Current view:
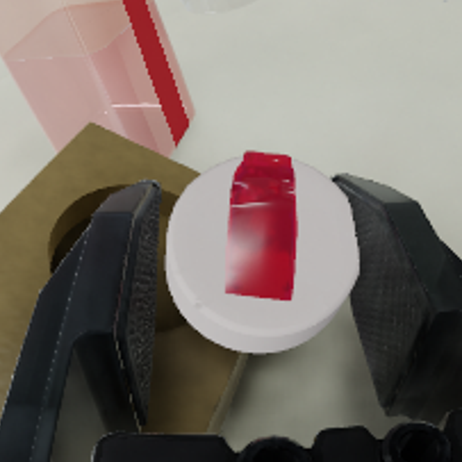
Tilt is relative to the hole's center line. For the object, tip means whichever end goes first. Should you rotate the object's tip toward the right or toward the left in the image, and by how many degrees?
Toward the left, 7°
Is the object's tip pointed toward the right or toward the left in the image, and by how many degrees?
Toward the right, 7°
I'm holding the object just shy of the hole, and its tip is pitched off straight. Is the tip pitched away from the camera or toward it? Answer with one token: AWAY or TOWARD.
AWAY
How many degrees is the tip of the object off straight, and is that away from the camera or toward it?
17°, away from the camera
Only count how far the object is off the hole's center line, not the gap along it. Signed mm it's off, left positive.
-26.1 mm
